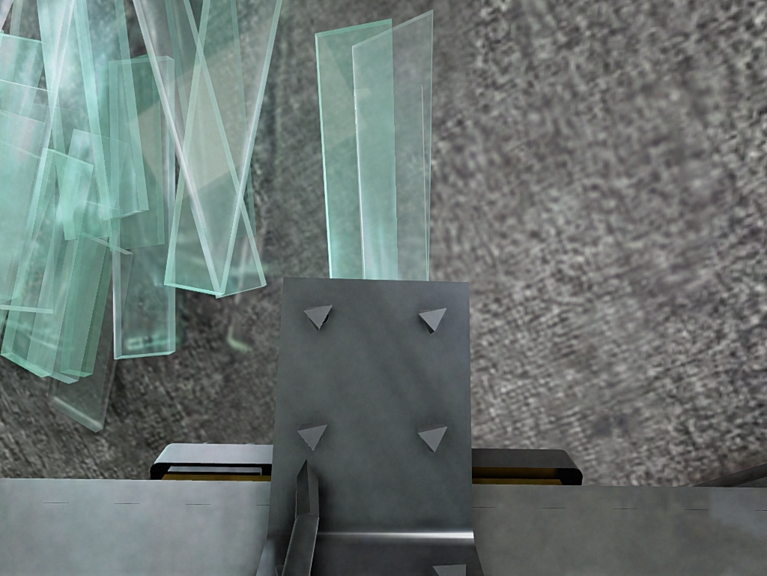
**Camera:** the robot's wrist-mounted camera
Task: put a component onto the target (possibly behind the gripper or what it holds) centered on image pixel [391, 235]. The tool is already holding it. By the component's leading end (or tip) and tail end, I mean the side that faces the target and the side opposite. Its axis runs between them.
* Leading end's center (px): (364, 223)
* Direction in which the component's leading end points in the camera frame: [0.16, -0.13, 0.98]
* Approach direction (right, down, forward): [0.16, -0.17, 0.97]
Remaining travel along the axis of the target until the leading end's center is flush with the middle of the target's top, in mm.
Hard to tell from nearly end-on: roughly 2 to 20 mm. A side view would settle it.
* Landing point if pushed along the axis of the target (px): (370, 222)
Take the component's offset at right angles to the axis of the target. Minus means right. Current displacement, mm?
7.9 mm
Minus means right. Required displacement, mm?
-7.9 mm
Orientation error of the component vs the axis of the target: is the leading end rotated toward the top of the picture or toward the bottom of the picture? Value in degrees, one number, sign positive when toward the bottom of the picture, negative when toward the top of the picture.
2.1
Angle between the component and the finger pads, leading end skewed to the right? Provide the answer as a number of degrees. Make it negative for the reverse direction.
11.0
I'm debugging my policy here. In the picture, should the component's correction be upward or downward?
Downward
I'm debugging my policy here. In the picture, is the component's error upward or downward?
Upward
